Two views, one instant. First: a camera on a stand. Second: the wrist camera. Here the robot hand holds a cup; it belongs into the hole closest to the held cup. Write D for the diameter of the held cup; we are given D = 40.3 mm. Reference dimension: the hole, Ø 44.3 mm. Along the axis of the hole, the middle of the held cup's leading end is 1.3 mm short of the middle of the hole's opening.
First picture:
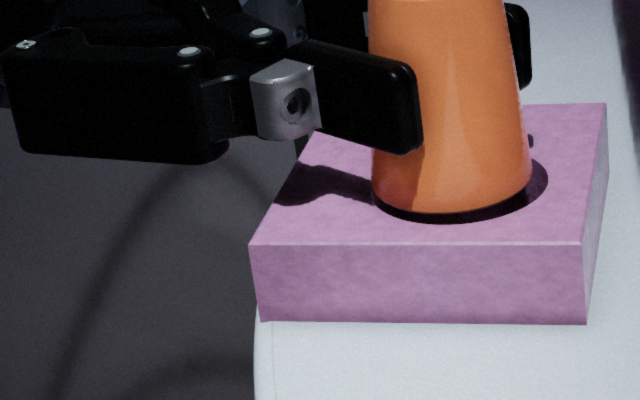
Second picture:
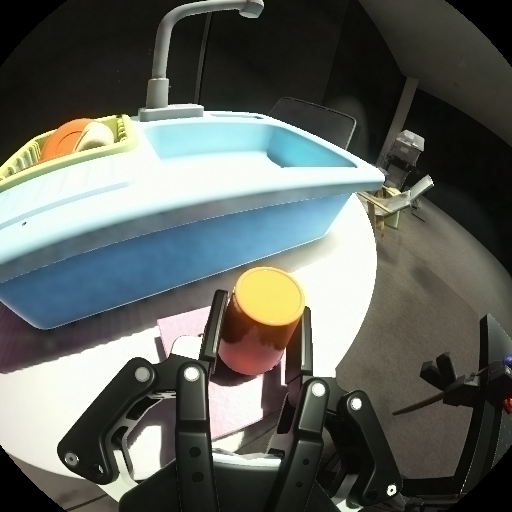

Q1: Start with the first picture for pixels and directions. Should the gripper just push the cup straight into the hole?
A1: No. Move the cup 0.0016 m right and 0.0018 m closer to the camera. Then guide it straight in.
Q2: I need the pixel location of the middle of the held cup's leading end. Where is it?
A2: (451, 176)
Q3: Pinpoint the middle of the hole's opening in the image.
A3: (458, 184)
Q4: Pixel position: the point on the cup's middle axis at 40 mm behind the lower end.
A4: (437, 27)
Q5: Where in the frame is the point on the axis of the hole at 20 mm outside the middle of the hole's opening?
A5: (451, 110)
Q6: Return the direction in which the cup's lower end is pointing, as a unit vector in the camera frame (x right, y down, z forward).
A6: [0.13, 0.88, 0.45]
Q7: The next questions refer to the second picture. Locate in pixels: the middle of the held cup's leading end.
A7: (249, 343)
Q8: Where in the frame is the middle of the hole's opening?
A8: (250, 341)
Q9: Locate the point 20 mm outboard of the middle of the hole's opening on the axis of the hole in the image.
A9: (255, 326)
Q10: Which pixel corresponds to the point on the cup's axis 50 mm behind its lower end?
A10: (269, 297)
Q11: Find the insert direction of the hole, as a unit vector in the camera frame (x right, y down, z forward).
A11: [-0.17, 0.71, 0.69]
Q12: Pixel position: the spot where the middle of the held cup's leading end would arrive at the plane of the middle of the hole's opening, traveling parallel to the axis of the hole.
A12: (249, 344)
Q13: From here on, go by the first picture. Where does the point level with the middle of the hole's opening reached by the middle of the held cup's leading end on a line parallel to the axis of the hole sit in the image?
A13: (452, 181)
